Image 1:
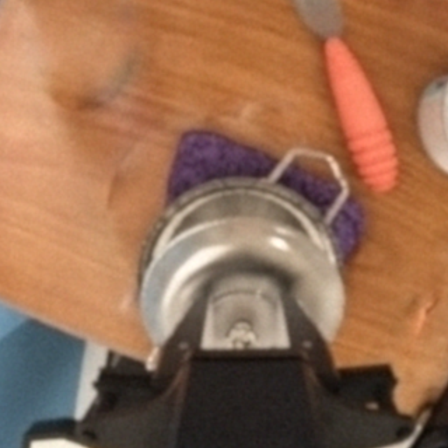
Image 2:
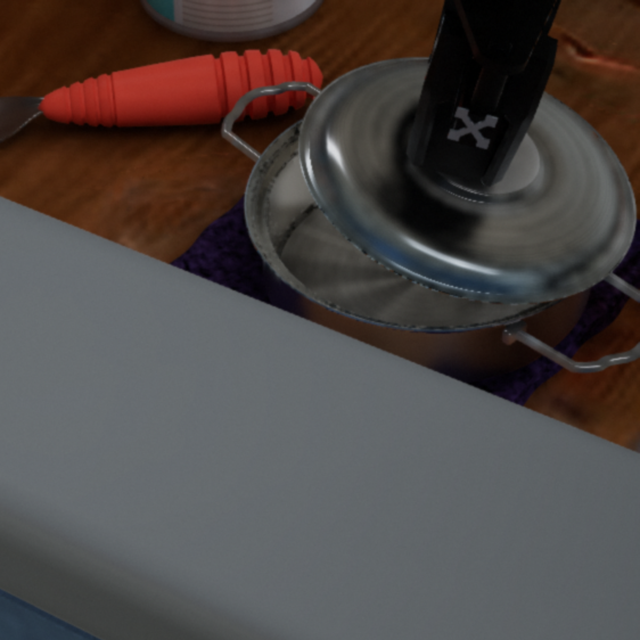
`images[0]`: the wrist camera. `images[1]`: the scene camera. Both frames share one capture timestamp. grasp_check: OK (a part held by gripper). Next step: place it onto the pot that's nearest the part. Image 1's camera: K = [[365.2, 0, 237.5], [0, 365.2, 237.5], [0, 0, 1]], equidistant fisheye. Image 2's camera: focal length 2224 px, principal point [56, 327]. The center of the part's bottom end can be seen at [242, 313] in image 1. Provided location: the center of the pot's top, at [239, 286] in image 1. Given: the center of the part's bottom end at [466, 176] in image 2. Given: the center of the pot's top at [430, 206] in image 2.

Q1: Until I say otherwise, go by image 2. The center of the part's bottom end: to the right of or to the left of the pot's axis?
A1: right
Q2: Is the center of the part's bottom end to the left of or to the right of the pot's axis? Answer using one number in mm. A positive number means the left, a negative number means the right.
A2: -9.5
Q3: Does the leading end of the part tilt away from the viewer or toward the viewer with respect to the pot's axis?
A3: away
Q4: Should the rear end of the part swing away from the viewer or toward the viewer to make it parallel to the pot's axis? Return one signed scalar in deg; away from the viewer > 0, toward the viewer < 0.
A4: +2
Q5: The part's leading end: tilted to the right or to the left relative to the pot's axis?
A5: left
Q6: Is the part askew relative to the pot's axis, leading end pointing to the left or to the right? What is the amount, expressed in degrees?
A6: left, 14°
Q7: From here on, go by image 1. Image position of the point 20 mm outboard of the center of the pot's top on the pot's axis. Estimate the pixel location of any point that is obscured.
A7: [239, 300]
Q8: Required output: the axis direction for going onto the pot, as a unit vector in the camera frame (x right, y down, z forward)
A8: [0.01, -0.17, 0.99]
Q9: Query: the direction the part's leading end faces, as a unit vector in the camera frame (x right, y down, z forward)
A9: [0.01, -0.40, 0.91]
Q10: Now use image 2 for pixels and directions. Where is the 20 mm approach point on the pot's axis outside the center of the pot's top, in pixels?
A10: [433, 151]
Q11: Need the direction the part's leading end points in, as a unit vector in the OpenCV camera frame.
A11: [-0.16, 0.66, 0.74]
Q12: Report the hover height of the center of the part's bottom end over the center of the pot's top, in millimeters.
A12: 11.4 mm
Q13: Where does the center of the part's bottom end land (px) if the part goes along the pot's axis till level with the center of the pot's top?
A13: [464, 208]
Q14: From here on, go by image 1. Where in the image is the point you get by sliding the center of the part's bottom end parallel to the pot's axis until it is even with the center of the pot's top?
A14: [241, 304]
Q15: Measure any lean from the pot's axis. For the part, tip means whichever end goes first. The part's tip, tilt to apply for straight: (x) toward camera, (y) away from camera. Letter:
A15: y
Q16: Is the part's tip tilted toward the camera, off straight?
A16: Yes.
